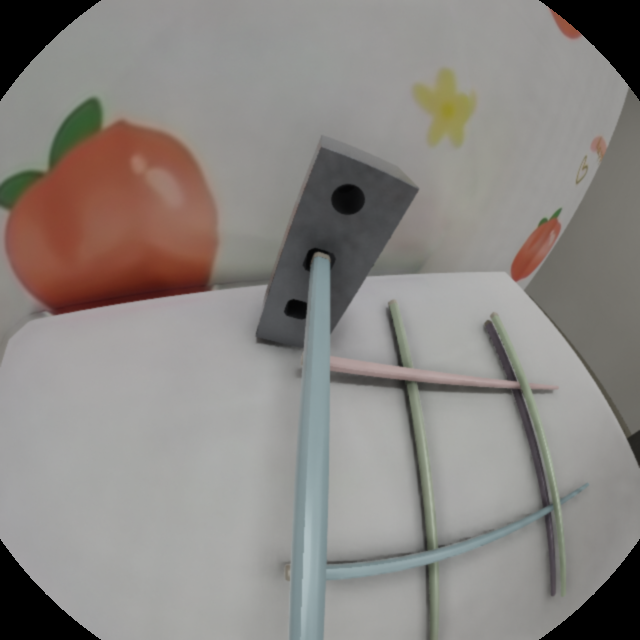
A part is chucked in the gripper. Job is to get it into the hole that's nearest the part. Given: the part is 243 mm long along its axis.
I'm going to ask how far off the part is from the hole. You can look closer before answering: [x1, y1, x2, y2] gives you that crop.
[250, 210, 360, 320]
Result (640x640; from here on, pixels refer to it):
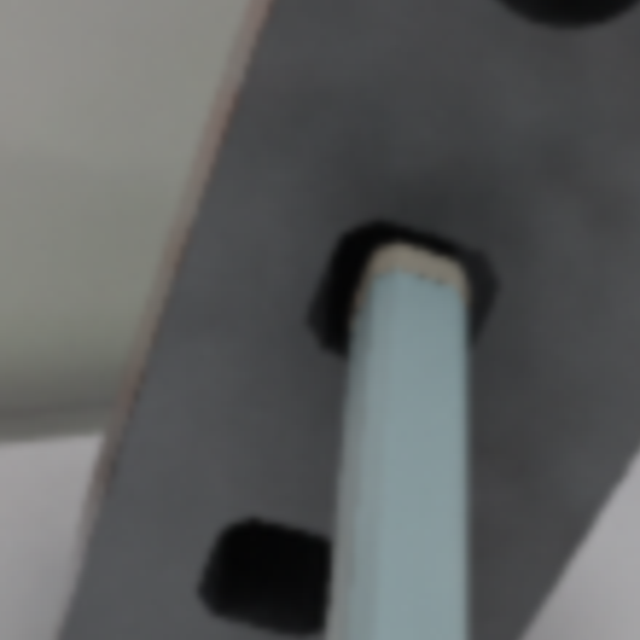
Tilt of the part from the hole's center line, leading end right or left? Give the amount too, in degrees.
right, 1°
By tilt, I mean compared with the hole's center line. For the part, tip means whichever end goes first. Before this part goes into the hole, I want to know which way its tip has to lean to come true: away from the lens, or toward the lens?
Toward the lens
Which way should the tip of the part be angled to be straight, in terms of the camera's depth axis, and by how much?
Toward the camera, 3°
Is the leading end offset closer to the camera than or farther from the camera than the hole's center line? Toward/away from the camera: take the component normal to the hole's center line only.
closer
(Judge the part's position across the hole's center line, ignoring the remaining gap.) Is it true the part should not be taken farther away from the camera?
No
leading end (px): (410,284)
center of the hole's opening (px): (402,302)
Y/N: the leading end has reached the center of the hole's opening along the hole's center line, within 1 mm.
no
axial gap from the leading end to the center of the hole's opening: 4.8 mm
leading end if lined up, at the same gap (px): (401,339)
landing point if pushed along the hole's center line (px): (411,248)
